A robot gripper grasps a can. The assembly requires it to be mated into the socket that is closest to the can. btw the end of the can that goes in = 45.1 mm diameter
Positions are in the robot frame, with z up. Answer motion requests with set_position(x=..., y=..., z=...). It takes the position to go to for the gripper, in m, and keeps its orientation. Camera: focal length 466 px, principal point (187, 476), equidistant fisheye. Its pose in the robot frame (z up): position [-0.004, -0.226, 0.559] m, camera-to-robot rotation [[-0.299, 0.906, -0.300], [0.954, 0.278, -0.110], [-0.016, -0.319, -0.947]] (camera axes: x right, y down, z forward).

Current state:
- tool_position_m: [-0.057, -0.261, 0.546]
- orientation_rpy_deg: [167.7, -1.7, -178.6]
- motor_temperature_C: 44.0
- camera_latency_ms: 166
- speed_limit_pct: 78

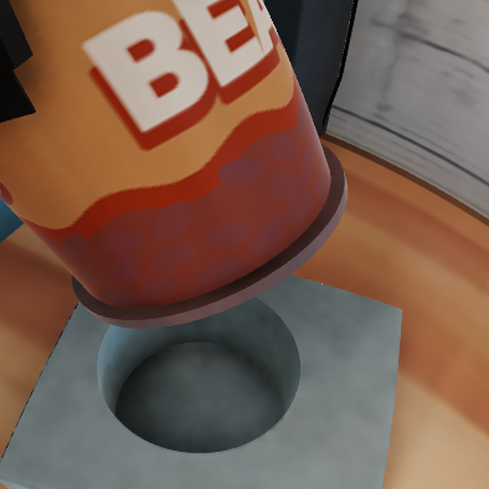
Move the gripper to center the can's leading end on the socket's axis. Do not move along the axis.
set_position(x=-0.056, y=-0.261, z=0.546)

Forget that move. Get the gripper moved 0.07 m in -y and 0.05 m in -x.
set_position(x=-0.107, y=-0.331, z=0.546)

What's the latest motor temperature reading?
44.0 C
